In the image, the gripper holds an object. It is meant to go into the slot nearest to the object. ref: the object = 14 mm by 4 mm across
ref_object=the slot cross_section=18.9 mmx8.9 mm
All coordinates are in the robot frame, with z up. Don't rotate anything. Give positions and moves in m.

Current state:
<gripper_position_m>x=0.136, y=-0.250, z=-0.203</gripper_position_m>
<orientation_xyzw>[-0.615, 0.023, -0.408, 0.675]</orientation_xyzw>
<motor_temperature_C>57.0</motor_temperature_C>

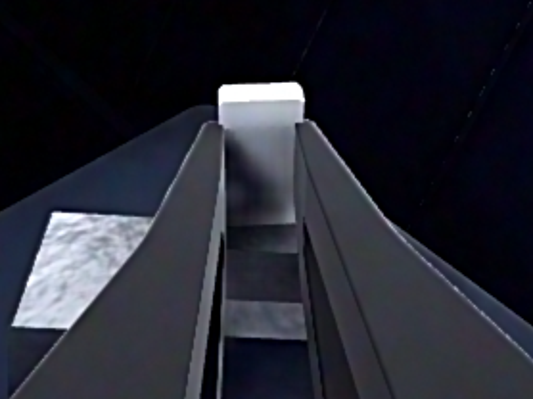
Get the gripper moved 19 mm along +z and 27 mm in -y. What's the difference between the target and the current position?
x=0.000, y=-0.027, z=0.019
